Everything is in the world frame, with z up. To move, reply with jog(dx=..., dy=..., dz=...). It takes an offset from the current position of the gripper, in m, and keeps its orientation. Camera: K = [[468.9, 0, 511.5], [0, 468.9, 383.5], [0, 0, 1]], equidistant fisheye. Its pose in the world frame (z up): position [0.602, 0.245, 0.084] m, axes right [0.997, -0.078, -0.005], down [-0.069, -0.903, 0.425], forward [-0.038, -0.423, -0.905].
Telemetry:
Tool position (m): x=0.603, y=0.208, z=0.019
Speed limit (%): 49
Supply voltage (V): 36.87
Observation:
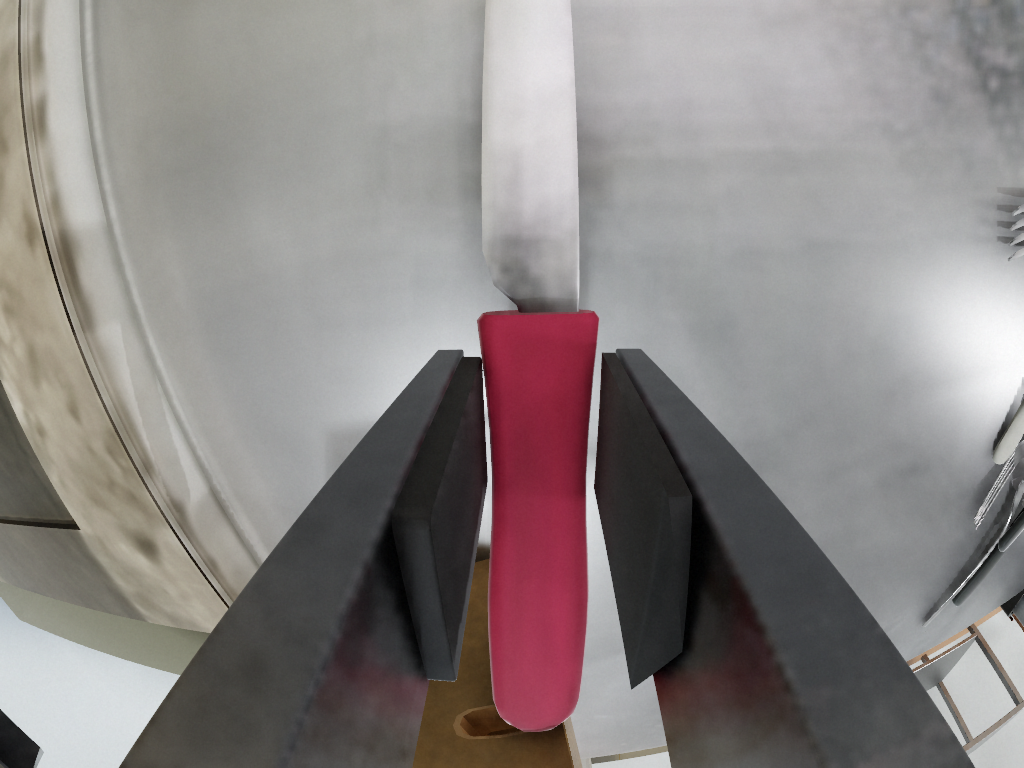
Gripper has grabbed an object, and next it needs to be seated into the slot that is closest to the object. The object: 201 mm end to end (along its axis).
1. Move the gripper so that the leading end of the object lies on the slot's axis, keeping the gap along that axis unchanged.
jog(dx=-0.011, dy=-0.002, dz=-0.004)
